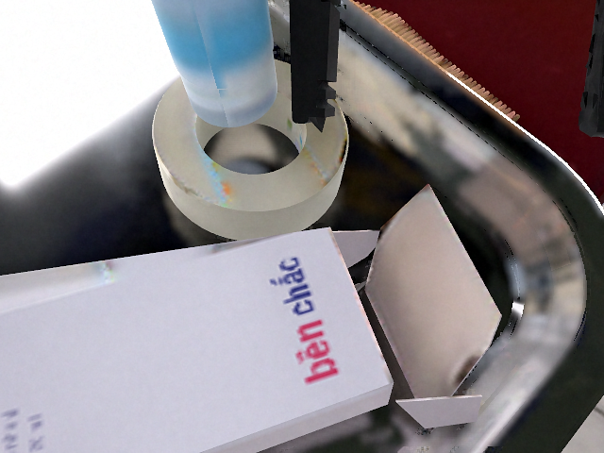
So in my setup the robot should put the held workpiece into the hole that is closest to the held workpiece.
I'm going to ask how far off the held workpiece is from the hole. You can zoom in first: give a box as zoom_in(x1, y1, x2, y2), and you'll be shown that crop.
zoom_in(130, 0, 390, 260)
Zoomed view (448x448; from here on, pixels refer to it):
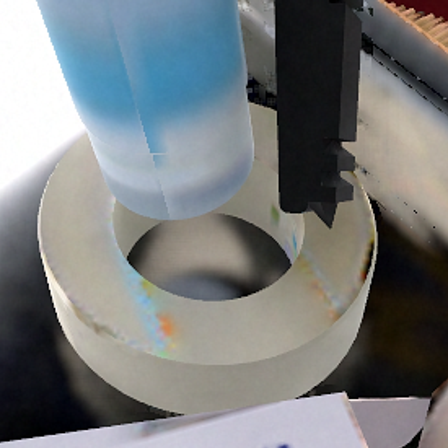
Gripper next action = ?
Swing the held workpiece's top 7 degrees to the right and 2 degrees further from the camera, pivoting on its leading end. Shift the held workpiece 4 mm to the right and 6 mm nearer to the camera. Then push it straight in.
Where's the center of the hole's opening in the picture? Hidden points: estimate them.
(209, 220)
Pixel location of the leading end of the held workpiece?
(178, 156)
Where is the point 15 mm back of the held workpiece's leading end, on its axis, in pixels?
(160, 83)
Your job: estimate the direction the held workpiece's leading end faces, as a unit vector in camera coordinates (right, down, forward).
[0.05, 0.41, 0.91]
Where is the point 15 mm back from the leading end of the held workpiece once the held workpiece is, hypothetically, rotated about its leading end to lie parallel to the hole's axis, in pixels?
(174, 79)
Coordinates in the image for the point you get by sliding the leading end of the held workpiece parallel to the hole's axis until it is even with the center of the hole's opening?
(180, 188)
